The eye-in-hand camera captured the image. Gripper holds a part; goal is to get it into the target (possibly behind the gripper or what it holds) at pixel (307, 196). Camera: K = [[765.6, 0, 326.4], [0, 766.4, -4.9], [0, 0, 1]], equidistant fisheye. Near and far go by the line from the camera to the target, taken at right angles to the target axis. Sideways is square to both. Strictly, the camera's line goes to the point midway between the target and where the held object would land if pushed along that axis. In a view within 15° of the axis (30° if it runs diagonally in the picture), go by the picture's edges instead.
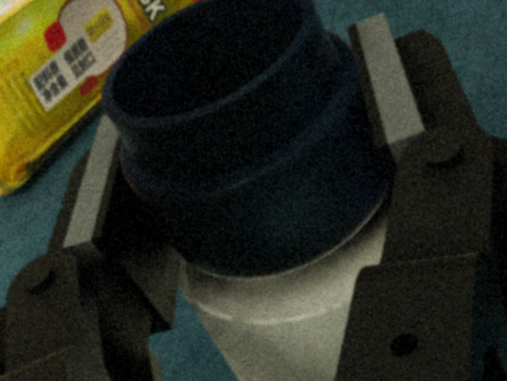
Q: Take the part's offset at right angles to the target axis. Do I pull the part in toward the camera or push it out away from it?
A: Pull it in toward the camera, 3 mm.
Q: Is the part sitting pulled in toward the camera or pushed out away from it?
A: Pushed out away from the camera, 3 mm.
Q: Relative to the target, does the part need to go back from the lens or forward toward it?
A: Forward toward the lens, 3 mm.
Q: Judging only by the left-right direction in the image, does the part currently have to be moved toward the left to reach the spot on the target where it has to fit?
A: No
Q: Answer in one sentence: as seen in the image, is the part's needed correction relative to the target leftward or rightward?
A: Its needed correction is rightward.
